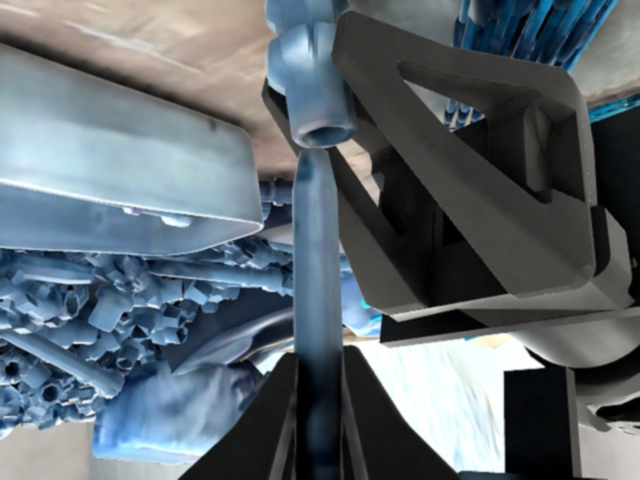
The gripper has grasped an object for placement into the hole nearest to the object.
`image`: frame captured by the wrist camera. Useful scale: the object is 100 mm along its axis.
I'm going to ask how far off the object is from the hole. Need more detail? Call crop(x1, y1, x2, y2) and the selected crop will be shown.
crop(170, 70, 430, 330)
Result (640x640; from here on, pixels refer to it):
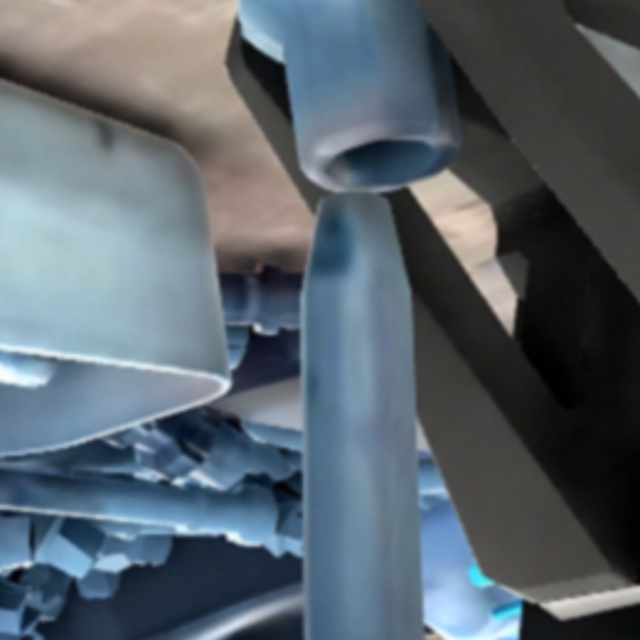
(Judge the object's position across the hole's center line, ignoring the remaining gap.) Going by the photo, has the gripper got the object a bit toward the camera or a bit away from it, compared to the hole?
A bit away from the camera, 3.6 mm.
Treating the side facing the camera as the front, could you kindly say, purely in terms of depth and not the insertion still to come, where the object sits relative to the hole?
Behind it
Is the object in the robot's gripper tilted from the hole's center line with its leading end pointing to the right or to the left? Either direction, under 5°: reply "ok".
Right
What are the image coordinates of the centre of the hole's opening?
(382, 162)
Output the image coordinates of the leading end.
(353, 203)
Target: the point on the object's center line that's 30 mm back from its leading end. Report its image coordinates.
(361, 517)
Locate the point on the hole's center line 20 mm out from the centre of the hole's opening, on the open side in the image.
(414, 370)
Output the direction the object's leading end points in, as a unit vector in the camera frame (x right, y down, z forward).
[-0.03, -0.98, 0.21]
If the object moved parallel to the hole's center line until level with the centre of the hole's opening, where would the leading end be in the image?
(350, 182)
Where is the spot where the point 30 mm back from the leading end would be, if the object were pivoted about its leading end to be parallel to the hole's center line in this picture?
(398, 514)
